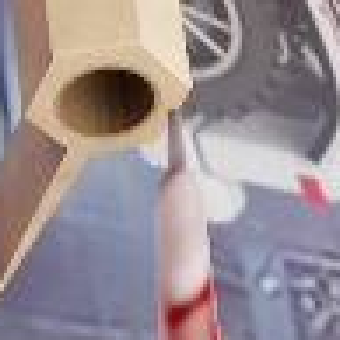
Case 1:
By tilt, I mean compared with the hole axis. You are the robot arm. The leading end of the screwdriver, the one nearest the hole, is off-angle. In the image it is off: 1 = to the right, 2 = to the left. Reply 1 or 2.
1
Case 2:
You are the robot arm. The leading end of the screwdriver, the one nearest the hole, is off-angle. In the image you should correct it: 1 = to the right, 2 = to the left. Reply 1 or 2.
2
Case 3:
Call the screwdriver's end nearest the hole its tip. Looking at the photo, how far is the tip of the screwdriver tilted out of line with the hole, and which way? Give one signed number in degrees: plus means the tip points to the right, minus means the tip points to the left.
4°
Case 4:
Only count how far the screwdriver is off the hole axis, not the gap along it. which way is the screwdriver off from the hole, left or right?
right
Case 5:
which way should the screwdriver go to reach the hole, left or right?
left
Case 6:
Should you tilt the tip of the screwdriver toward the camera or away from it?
toward
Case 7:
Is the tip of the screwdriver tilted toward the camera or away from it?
away
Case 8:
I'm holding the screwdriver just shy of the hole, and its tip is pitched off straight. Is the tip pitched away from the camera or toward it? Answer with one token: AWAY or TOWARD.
AWAY
